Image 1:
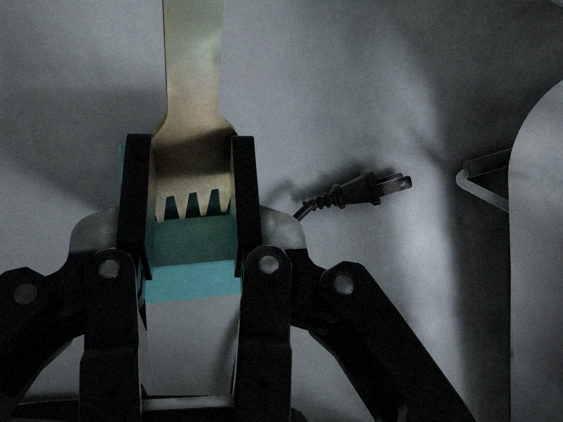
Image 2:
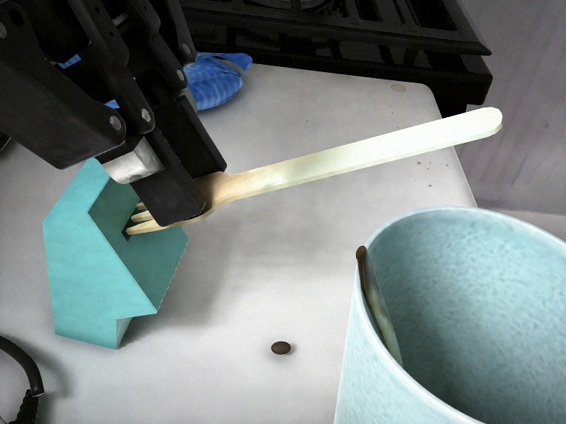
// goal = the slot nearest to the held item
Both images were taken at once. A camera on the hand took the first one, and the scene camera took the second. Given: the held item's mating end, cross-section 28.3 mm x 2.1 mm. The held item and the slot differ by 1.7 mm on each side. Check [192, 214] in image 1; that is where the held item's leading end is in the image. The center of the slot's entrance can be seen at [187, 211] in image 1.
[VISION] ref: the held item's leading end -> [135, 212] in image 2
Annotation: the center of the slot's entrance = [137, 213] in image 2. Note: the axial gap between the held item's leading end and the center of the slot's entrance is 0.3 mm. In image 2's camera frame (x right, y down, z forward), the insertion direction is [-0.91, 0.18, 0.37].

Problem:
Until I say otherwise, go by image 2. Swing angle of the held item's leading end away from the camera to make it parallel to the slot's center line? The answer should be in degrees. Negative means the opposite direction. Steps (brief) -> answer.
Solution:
If it were straight, the held item would be seen about 56° from end-on
It's seen about 55° from end-on
Its tail end leans 56 - 55 = 1° nearer to the camera, so its leading end points further from the camera
So: -1
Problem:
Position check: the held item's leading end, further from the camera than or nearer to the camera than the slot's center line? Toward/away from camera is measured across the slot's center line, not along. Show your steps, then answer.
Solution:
Image 2: leading end at [135, 212], slot at [137, 213]
Image 1: leading end at [192, 214], slot at [187, 211]
Let g be the gap along the axis, d the offset away from image 2's camera, and s the offset downward in image 2
s ≈ -0.7 mm
In image 2 it looks -1.0 mm out along the axis: 0.83 g + 0.56 d = -1.0
In image 1 it looks 1.6 mm across the axis (right is positive): -0.88 d + 0.47 s = 1.6
Solving: g = 0.3 mm, d = -2.2 mm
So: Nearer
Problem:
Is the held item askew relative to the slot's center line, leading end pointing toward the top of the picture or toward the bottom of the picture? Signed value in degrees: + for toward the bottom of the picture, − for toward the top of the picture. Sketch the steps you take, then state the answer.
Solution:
Leading end at [135, 212]
50 mm back along its center line: [232, 187]
If it were straight, that would be at [234, 191]
The difference has a component of 4.1 px toward the top of the picture
At about 2.42 px/mm, that's 4.1 / 2.42 = 1.7 mm
Its tail end leans asin(1.7 / 50) = 2° that way, so its leading end points toward the bottom of the picture
So: 2
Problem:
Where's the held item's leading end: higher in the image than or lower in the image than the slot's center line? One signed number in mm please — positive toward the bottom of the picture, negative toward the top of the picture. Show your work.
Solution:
Leading end at [135, 212], slot at [137, 213]
Gap along the axis ≈ 0.3 mm
Pushed straight in, it lands at [134, 213]
Its miss has a component of 1.5 px toward the top of the picture
Scale that way ≈ 2.25 px/mm
Offset = 1.5 / 2.25 = 0.7 mm
So: -0.7
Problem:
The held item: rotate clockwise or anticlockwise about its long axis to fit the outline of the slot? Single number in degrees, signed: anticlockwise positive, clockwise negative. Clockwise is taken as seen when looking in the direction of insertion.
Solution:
-7
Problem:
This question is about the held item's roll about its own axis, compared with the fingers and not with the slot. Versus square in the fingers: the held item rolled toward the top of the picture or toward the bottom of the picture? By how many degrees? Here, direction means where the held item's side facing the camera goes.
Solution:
Down, 12°
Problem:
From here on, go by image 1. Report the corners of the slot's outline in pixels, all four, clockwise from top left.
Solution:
[142, 209], [230, 203], [232, 214], [142, 221]
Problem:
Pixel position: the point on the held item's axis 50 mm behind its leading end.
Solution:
[192, 110]
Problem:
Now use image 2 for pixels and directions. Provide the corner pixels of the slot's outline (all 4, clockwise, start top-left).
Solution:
[146, 187], [152, 197], [127, 242], [121, 232]
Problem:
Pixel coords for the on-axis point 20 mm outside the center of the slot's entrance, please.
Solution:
[175, 205]
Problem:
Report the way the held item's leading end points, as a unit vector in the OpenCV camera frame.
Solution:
[-0.90, 0.21, 0.39]
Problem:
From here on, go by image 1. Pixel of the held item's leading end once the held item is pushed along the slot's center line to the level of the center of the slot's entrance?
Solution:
[192, 215]
